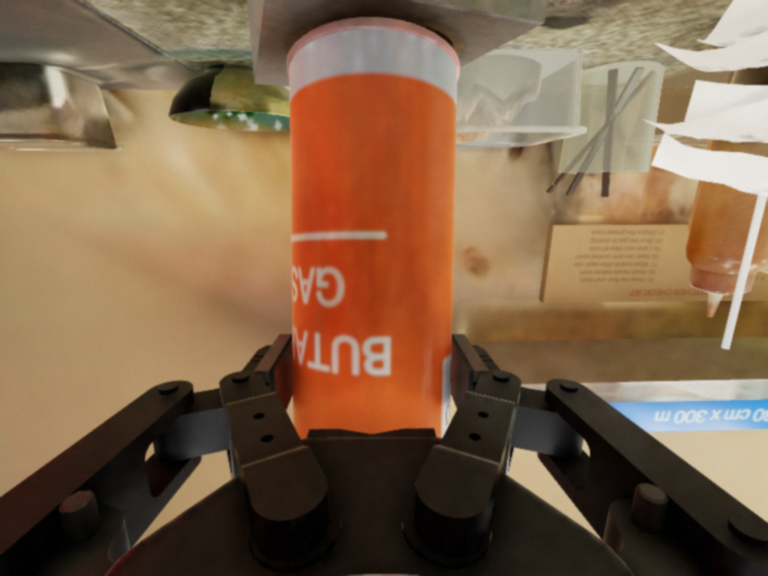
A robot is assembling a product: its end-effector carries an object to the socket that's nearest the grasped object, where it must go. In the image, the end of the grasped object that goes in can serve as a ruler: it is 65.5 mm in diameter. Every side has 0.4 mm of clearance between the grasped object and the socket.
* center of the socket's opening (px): [374, 53]
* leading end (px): [373, 72]
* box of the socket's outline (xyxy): [294, 19, 453, 75]
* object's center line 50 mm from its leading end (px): [373, 203]
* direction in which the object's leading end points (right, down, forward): [0.01, -1.00, -0.07]
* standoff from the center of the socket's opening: 12 mm
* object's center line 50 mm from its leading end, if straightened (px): [374, 204]
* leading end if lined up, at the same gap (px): [374, 84]
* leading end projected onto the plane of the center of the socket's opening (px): [373, 36]
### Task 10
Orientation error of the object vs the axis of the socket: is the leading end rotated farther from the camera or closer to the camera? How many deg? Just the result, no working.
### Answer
farther, 12 degrees
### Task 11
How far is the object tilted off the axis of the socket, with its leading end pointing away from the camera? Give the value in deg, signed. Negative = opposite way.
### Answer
+12
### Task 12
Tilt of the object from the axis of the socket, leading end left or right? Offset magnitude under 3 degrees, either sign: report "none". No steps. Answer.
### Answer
none
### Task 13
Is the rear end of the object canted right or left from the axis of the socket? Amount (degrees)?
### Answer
left, 1 degree
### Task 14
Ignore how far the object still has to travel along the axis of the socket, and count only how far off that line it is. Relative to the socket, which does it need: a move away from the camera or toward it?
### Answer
away
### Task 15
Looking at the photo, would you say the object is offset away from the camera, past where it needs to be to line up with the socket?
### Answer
No
